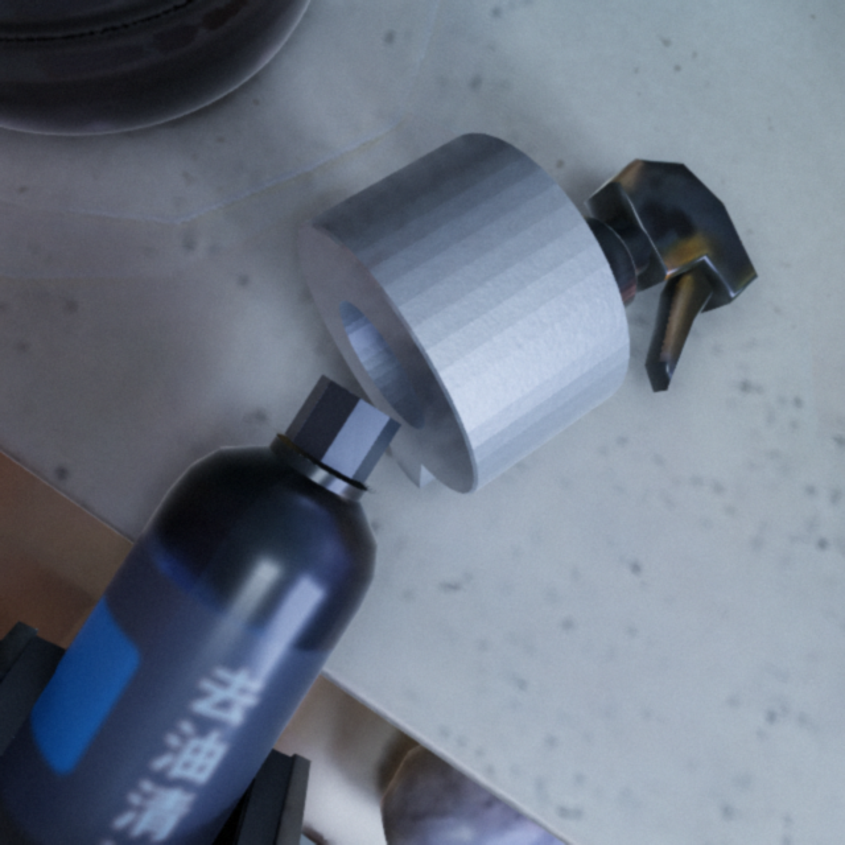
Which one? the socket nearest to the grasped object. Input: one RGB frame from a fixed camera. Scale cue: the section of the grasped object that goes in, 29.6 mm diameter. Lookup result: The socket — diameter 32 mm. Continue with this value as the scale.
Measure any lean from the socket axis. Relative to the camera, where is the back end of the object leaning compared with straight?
Away from the camera
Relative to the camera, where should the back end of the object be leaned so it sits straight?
Toward the camera
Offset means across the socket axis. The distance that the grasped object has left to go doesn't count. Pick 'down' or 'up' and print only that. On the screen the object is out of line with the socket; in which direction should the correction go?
up
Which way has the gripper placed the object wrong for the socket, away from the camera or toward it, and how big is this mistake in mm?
Away from the camera, 8 mm.
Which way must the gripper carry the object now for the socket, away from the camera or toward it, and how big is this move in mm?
Toward the camera, 8 mm.
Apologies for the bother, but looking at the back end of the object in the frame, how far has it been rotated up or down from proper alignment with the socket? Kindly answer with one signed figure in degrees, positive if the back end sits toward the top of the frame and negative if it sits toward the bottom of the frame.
-25°
